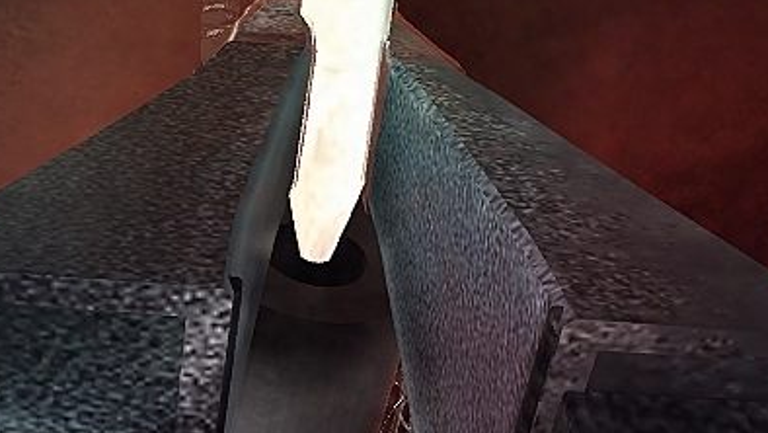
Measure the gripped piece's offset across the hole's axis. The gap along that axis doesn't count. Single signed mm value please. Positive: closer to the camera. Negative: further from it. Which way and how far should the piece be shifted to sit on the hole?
-5
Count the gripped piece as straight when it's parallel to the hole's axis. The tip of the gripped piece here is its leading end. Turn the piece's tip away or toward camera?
away
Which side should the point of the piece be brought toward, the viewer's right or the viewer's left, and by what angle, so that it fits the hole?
The viewer's left, 6°
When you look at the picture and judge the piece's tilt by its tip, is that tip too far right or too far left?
The tip is too far right.
